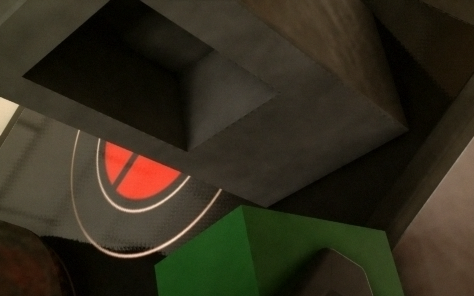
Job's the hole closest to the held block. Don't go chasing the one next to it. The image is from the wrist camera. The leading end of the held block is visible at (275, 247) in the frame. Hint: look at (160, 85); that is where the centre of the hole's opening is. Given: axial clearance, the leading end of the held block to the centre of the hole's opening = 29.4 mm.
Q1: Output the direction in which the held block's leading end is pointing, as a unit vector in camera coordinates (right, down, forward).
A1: [-0.23, -0.89, 0.40]

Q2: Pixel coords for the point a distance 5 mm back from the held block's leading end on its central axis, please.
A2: (280, 270)

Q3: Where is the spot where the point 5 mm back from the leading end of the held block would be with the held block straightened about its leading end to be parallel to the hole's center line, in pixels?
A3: (279, 270)

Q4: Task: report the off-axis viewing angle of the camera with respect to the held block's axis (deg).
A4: 70

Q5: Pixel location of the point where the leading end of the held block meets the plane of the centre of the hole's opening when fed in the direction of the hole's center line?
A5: (253, 126)

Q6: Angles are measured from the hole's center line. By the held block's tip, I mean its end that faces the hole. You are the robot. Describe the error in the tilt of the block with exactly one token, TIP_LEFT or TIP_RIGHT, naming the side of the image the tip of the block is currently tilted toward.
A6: TIP_LEFT

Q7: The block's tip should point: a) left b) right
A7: b

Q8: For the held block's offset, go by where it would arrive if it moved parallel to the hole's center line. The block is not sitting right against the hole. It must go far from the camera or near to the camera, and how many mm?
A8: Near to the camera, by 17.4 mm.

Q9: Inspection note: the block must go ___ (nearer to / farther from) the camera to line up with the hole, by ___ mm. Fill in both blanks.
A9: Nearer to, 17.4 mm

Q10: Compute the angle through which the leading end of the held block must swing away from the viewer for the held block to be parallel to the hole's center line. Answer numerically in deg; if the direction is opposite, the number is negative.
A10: 3

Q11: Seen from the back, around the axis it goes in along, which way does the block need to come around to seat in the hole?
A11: Clockwise

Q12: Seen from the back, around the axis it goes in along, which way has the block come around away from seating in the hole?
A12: Counterclockwise

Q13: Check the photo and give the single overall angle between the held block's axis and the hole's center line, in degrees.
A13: 4
